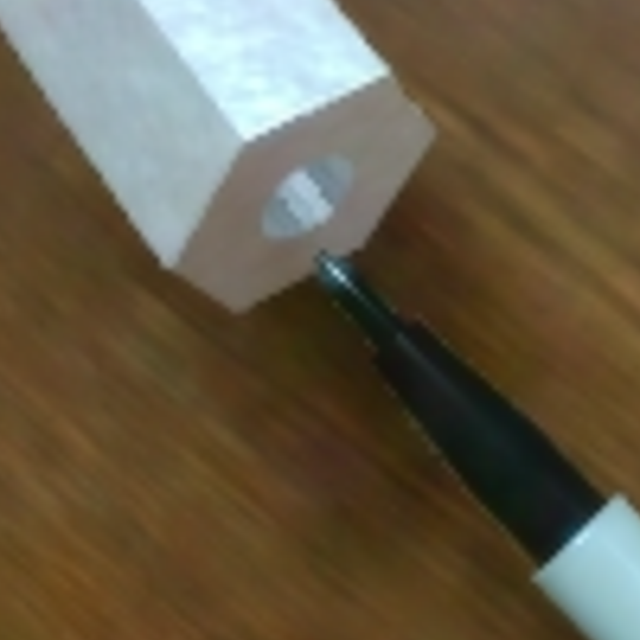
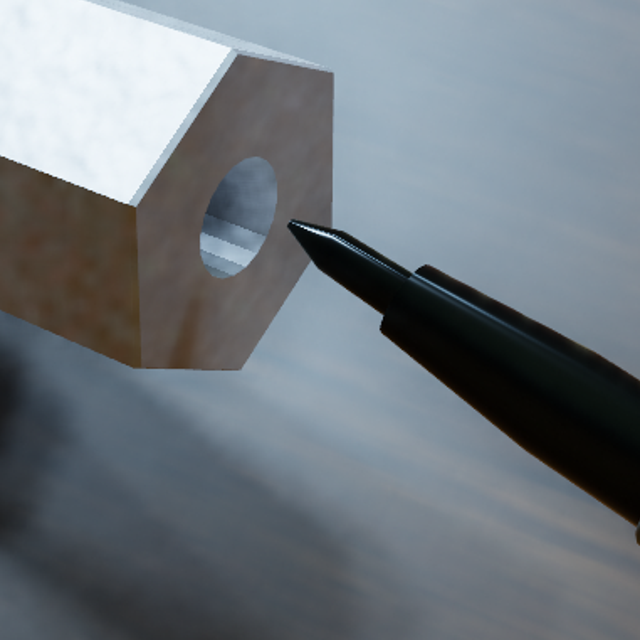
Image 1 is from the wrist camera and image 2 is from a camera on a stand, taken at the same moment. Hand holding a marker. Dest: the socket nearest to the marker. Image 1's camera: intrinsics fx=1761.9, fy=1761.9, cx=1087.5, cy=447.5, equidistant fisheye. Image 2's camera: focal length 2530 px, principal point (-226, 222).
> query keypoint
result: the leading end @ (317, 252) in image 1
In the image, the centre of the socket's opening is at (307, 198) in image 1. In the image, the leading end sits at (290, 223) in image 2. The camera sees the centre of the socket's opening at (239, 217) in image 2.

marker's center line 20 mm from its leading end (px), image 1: (462, 414)
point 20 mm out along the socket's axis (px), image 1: (428, 350)
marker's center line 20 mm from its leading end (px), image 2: (503, 364)
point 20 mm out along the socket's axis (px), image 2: (451, 297)
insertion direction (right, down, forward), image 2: [-0.70, -0.31, 0.65]
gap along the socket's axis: 6.5 mm
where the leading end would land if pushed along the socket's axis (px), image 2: (223, 198)
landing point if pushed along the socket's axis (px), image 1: (279, 203)

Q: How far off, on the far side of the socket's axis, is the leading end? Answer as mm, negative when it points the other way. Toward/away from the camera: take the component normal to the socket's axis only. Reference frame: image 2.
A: -3.5

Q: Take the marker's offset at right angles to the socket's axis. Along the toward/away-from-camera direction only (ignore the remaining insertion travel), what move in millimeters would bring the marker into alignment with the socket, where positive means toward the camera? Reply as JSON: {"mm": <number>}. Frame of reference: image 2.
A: {"mm": -3.5}

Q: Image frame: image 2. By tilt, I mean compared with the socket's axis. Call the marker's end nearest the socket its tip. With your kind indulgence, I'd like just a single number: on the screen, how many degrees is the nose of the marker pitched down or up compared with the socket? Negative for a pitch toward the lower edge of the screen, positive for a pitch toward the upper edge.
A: +13°

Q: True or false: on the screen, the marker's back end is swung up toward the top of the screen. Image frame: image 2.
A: False

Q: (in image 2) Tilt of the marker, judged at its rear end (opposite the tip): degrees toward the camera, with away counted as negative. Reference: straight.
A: -12°
